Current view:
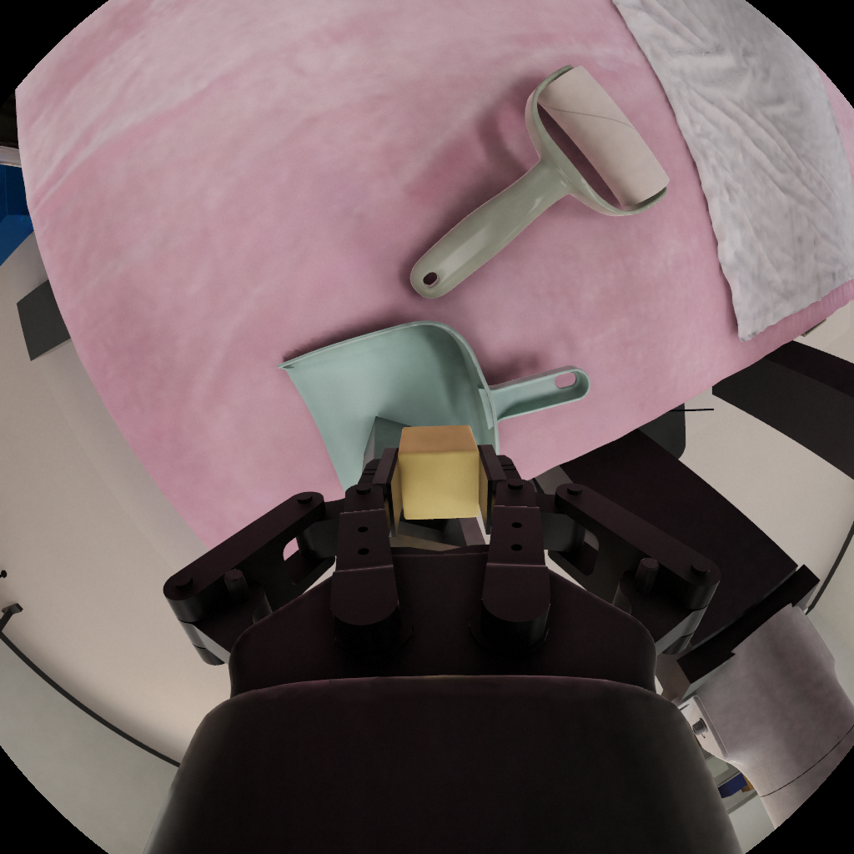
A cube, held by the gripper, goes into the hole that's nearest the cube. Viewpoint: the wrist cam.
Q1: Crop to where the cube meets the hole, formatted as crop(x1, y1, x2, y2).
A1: crop(330, 410, 520, 600)
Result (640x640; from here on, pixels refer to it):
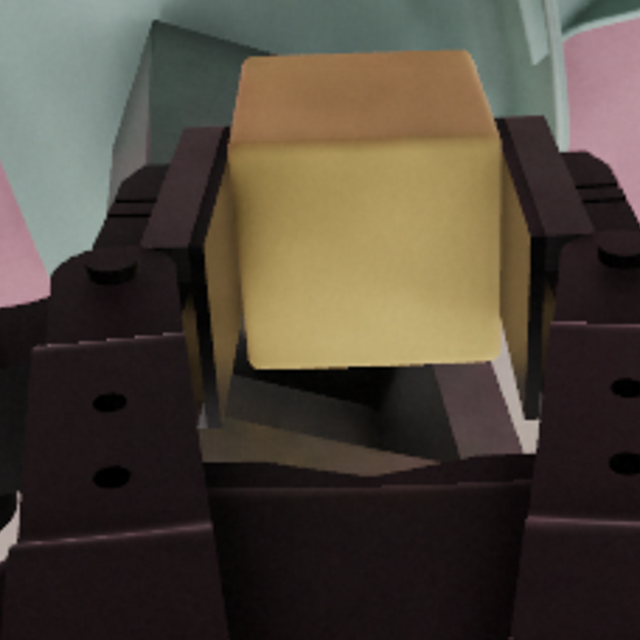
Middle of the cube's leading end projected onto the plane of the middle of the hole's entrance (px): [343, 368]
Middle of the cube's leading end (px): [371, 306]
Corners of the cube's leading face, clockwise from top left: [261, 254], [474, 245], [502, 365], [248, 377]
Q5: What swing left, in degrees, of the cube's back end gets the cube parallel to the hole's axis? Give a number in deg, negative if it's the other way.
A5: -22
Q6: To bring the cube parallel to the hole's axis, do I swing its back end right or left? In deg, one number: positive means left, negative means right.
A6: -22
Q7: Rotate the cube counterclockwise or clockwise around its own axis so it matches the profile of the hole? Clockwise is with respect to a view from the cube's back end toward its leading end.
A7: Counterclockwise
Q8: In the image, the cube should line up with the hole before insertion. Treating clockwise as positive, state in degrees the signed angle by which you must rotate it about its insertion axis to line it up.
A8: -7°
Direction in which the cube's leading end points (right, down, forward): [0.05, 0.95, 0.32]
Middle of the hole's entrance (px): [328, 361]
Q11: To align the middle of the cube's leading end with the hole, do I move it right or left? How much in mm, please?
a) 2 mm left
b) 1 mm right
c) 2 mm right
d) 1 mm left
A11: a
